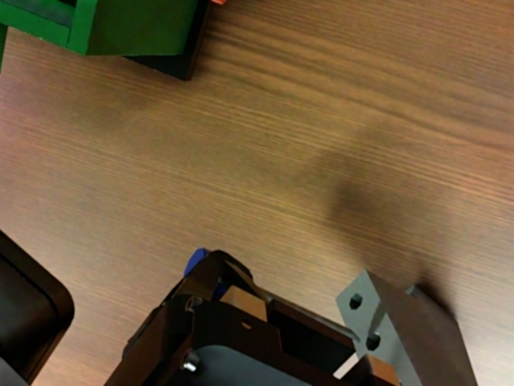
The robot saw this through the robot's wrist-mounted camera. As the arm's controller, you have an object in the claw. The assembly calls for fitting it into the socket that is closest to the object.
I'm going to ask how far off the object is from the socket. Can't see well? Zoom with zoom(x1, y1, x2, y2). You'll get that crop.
zoom(330, 286, 430, 386)
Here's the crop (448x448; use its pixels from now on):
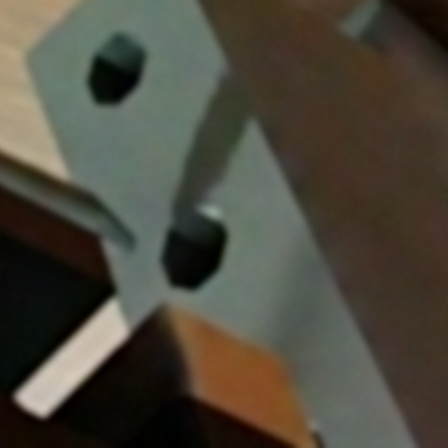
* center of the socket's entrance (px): (193, 248)
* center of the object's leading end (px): (129, 245)
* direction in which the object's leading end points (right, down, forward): [0.81, 0.44, 0.38]
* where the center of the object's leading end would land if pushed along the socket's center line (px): (158, 260)
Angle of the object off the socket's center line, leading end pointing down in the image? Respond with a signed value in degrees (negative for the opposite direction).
-2
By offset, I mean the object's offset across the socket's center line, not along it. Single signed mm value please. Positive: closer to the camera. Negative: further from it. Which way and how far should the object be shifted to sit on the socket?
4.1
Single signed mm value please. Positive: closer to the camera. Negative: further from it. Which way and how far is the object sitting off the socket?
-4.1
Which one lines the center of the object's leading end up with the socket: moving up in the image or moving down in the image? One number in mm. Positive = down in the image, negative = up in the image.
-2.8
